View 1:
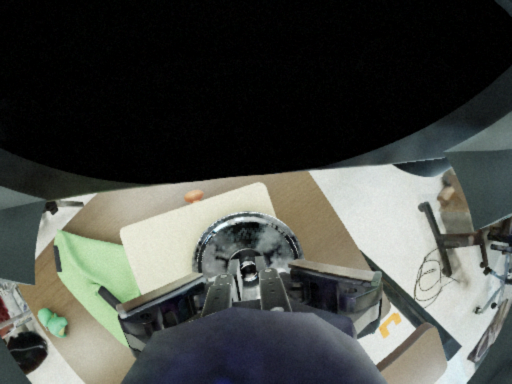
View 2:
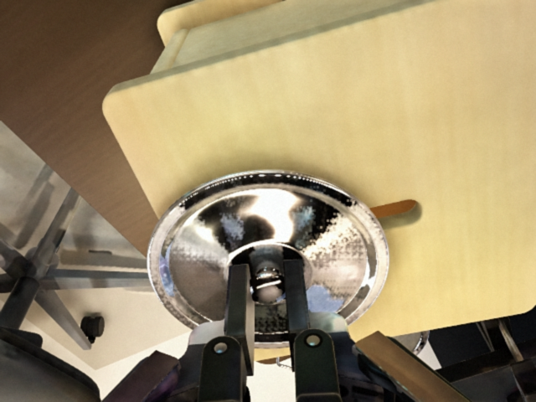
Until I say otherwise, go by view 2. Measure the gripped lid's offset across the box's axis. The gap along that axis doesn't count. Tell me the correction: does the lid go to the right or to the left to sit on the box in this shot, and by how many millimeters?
To the right, 35 millimeters

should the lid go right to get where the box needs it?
yes

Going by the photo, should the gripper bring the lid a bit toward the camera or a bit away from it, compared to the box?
A bit toward the camera, 14 mm.
